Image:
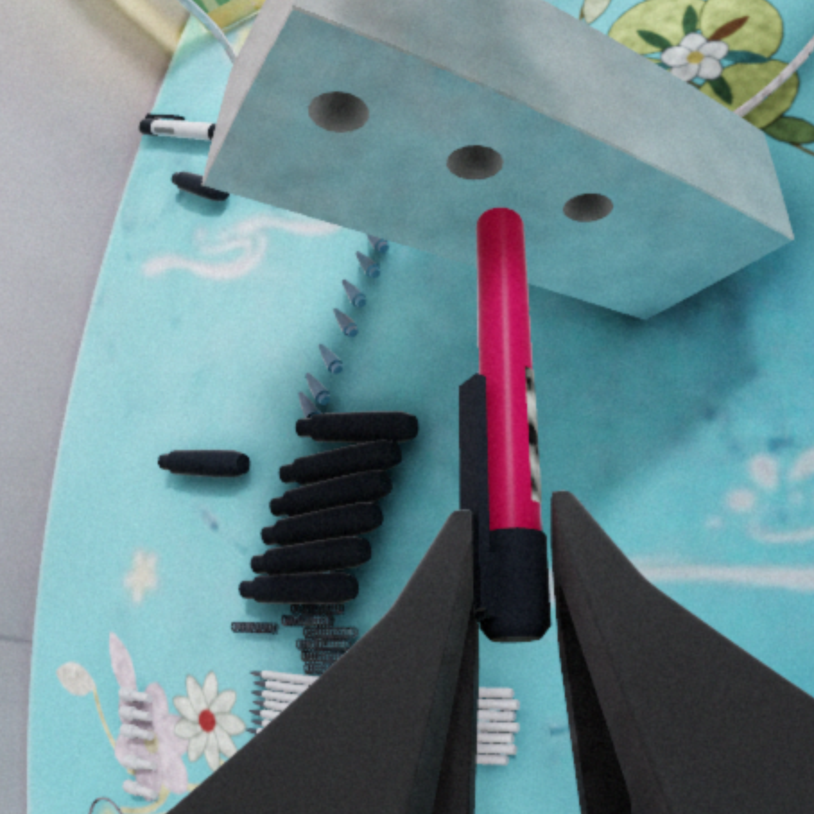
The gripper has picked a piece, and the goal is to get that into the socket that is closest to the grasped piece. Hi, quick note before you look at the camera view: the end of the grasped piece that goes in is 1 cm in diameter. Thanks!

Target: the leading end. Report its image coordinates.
[499, 221]
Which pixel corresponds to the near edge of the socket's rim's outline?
[474, 145]
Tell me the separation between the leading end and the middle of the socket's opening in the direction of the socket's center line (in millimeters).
17
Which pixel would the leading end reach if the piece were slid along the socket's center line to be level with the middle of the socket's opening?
[497, 157]
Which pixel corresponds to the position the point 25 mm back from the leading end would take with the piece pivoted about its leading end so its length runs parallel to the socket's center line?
[503, 329]
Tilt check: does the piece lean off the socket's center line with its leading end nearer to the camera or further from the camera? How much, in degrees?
8° further
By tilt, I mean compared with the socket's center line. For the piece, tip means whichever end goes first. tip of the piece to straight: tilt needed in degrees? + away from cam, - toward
-8°
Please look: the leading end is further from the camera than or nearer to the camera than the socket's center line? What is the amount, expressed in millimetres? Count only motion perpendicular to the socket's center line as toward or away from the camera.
2 mm nearer
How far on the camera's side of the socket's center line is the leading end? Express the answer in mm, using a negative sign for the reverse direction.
2
